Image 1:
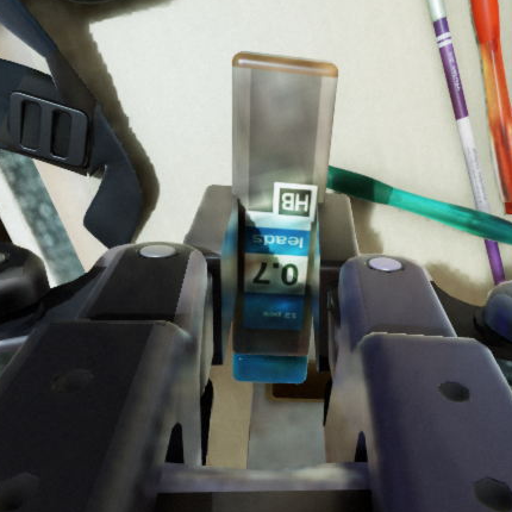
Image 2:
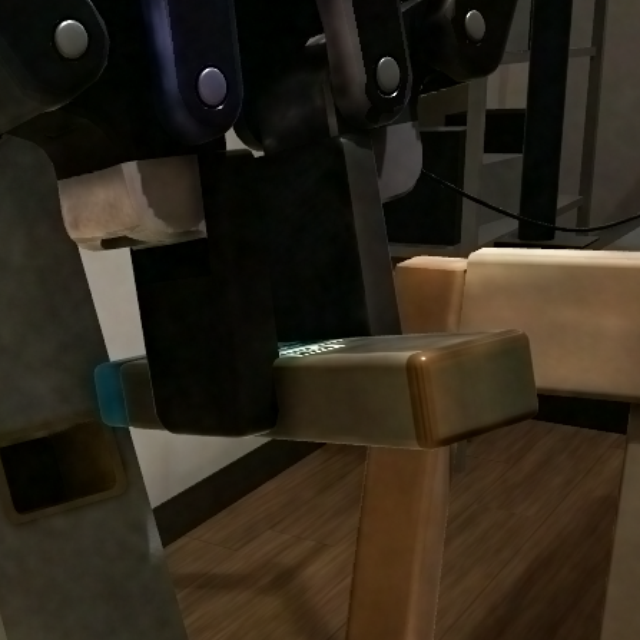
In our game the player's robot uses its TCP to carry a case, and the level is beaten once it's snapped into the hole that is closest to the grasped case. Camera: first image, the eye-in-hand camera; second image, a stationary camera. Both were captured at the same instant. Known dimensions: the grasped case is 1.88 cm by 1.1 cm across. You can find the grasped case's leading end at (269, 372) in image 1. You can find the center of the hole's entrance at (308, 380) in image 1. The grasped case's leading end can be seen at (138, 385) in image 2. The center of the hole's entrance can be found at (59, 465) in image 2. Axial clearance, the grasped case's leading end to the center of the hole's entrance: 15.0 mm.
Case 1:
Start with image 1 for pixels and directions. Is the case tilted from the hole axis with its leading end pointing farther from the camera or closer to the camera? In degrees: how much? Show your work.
If it were straight, the case would be seen about 39° from end-on
It's seen about 51° from end-on
Its tail end leans 51 - 39 = 12° farther from the camera, so its leading end points closer to the camera
Final answer: 12° closer

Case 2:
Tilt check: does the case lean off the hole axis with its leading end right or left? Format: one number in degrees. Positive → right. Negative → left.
1

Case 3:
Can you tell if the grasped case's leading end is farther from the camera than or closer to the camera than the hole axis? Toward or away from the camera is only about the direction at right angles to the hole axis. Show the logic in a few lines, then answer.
Image 1: leading end at (269, 372), hole at (308, 380)
Image 2: leading end at (138, 385), hole at (59, 465)
Let g be the gap along the axis, d the offset away from image 1's camera, and s the offset to the right in image 1
s ≈ -11.1 mm
In image 1 it looks 0.6 mm out along the axis: 0.63 g + 0.78 d + 0.05 s = 0.6
In image 2 it looks -9.3 mm across the axis (down is positive): 0.99 d - 0.12 s = -9.3
Solving: g = 15.1 mm, d = -10.7 mm
Final answer: Closer

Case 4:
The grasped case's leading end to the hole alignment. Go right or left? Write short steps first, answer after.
Leading end at (269, 372), hole at (308, 380)
Gap along the axis ≈ 15.0 mm
Pushed straight in, it lands at (267, 405)
Its miss has a component of 37.6 px left
Scale that way ≈ 3.4 px/mm
Offset = 37.6 / 3.4 = 11.1 mm
Final answer: Right

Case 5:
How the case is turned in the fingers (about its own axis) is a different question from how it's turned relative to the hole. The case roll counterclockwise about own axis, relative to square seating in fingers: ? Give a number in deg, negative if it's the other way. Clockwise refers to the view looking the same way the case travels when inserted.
0

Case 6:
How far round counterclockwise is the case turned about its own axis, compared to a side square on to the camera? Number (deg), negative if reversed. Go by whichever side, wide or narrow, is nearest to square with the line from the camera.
0
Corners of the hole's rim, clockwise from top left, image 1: (273, 361), (341, 364), (345, 399), (272, 397)
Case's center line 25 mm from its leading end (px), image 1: (274, 289)
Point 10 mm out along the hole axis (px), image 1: (311, 358)
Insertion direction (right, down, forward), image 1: [-0.12, 0.73, 0.67]
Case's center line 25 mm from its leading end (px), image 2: (224, 386)
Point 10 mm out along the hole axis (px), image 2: (82, 458)
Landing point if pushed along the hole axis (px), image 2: (100, 401)

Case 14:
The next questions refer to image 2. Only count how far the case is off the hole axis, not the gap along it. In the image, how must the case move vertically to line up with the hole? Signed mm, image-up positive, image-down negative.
-8.6 mm
